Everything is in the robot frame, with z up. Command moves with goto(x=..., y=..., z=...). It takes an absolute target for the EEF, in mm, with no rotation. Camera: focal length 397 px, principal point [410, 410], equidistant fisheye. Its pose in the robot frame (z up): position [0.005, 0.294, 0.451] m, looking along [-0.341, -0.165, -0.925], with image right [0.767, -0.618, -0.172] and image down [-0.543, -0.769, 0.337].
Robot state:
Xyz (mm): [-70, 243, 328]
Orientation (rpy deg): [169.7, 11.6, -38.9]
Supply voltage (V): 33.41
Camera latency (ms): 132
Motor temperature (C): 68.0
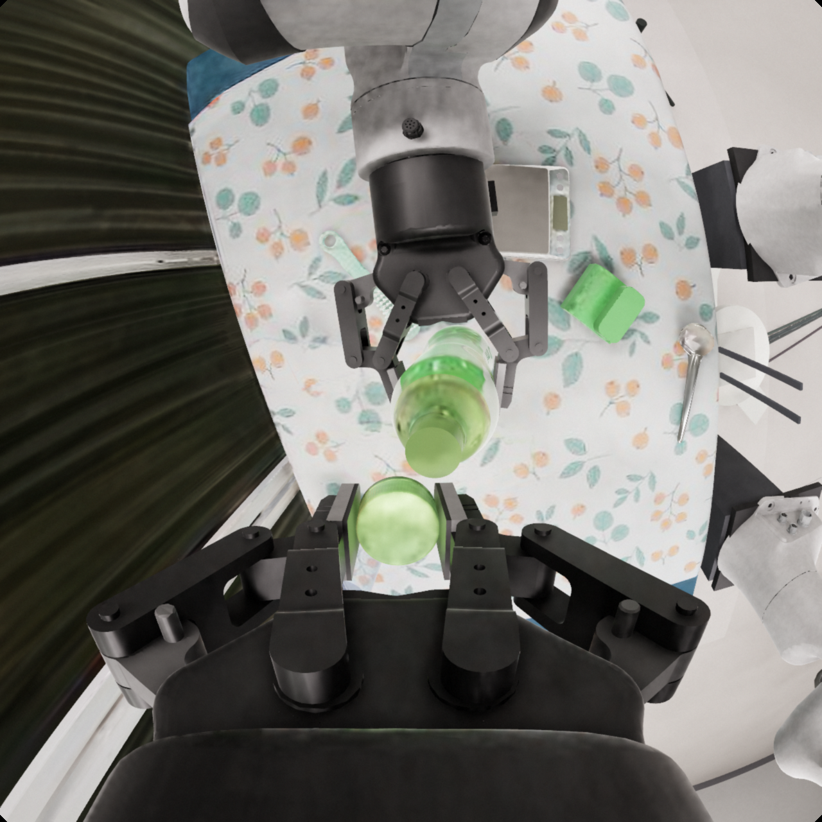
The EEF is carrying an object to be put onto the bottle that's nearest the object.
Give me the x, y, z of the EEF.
[-70, 243, 328]
